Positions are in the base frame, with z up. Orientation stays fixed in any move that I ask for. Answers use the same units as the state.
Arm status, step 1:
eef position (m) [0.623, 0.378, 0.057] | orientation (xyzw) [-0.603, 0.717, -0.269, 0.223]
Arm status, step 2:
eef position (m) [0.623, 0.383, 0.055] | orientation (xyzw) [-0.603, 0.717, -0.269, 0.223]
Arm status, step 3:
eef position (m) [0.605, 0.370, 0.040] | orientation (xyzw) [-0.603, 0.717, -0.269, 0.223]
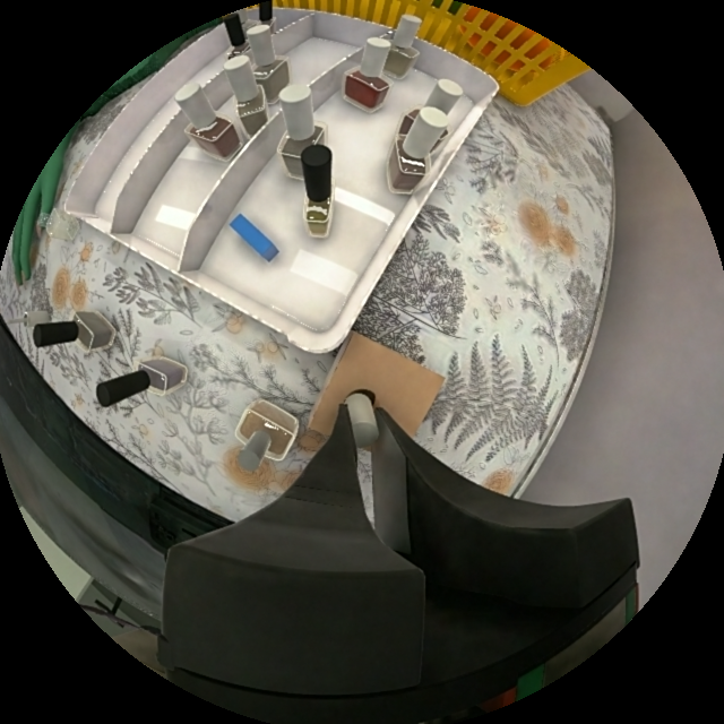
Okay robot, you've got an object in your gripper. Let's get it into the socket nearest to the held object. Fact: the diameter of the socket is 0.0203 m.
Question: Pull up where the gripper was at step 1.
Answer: [0.623, 0.378, 0.057]
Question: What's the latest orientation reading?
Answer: [-0.603, 0.717, -0.269, 0.223]
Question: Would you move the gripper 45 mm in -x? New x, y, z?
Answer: [0.560, 0.370, 0.040]
